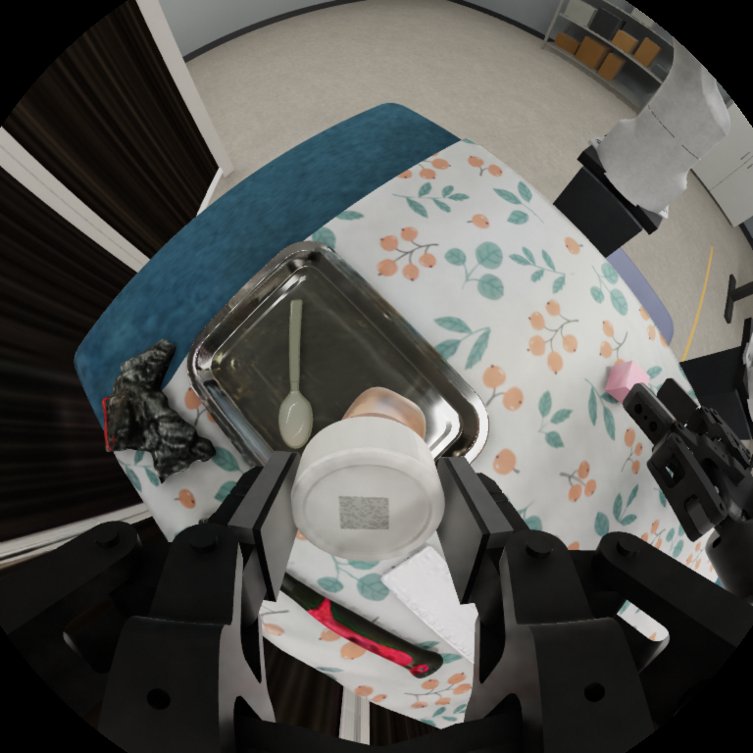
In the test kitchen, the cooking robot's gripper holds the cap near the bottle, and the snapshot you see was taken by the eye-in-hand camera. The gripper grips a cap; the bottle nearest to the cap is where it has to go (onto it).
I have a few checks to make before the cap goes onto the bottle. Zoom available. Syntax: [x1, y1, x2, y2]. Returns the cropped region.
[240, 410, 430, 600]
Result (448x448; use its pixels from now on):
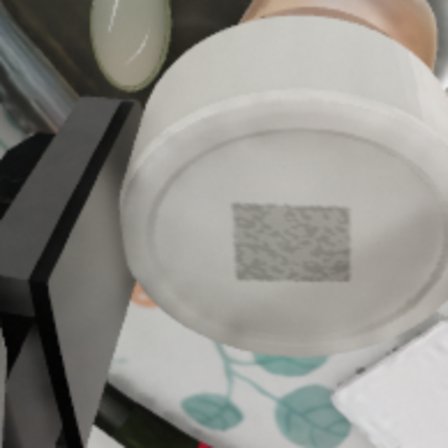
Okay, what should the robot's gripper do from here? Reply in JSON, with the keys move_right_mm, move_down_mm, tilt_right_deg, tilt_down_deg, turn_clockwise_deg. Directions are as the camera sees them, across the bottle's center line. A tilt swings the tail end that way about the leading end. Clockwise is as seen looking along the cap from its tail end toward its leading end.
{"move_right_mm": 1.7, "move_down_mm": -1.6, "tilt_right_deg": 0, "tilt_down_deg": -27, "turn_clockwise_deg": 0}
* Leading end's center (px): x=299, y=156
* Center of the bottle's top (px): x=310, y=128
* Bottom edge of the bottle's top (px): x=310, y=245
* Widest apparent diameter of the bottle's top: 242 px
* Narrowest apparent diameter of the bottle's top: 234 px
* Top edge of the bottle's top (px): x=310, y=5
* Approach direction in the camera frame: [-0.03, 0.14, 0.99]
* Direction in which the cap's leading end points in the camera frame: [-0.03, -0.32, 0.95]
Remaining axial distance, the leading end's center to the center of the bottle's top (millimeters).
Can't tell exactly from nearly end-on: roughly 7 to 19 mm. A side view would help.
